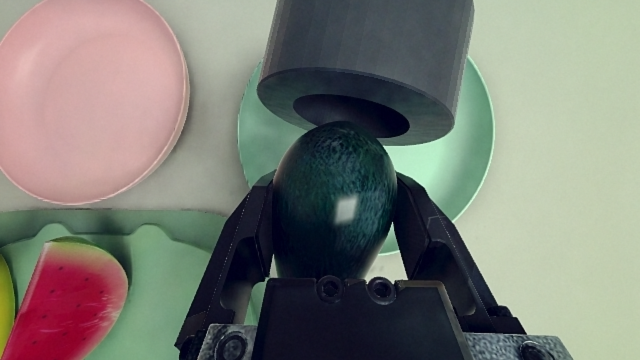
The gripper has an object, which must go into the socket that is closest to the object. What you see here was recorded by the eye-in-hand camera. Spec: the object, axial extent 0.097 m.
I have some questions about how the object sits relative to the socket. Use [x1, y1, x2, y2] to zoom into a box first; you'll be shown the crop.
[200, 0, 550, 350]
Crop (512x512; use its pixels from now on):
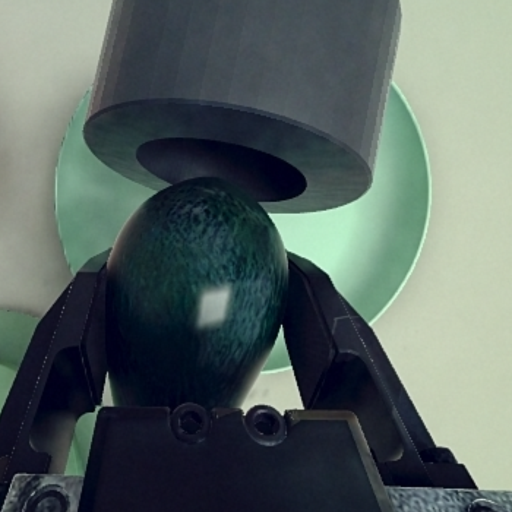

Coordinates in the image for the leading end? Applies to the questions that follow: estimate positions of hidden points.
(217, 179)

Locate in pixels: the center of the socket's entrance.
(218, 176)

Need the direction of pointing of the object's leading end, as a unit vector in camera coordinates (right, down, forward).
[0.21, -0.98, 0.05]

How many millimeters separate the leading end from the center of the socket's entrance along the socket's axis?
2.9 mm

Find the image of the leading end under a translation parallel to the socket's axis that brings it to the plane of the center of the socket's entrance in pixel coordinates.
(218, 170)

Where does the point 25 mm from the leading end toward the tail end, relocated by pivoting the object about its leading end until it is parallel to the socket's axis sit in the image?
(201, 253)

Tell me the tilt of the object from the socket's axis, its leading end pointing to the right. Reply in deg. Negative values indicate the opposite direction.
0

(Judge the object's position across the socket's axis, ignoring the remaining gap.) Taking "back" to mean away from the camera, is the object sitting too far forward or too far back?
too far forward

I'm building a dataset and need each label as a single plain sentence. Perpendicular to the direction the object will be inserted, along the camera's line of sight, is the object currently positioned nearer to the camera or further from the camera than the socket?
It is positioned nearer to the camera.

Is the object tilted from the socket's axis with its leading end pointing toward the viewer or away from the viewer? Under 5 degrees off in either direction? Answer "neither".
neither

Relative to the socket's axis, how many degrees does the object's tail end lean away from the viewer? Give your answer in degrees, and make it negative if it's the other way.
0
